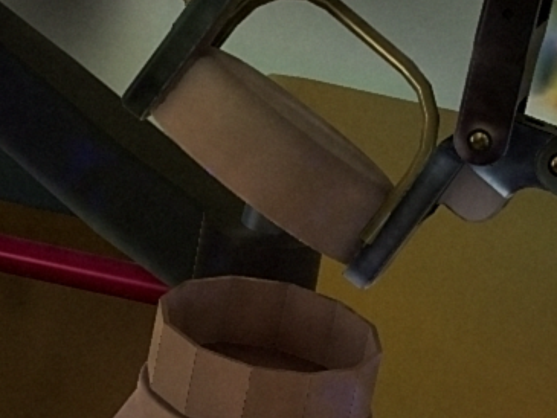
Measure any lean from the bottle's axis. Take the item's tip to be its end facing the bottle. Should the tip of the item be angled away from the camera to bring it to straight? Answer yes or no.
yes
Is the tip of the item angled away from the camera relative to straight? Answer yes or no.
no
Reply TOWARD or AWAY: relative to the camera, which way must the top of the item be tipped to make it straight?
TOWARD
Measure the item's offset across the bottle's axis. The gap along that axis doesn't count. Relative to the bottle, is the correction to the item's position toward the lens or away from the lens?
Away from the lens
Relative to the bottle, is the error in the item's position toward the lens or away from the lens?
Toward the lens
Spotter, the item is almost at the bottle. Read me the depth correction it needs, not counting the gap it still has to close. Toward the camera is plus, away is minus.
-3.3 mm
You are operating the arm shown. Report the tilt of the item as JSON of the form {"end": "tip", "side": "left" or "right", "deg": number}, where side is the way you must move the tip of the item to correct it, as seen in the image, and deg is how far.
{"end": "tip", "side": "right", "deg": 26}
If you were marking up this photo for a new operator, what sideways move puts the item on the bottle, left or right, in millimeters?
Right, 10.7 mm
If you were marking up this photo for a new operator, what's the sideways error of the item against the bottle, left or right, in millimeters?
Left, 10.7 mm
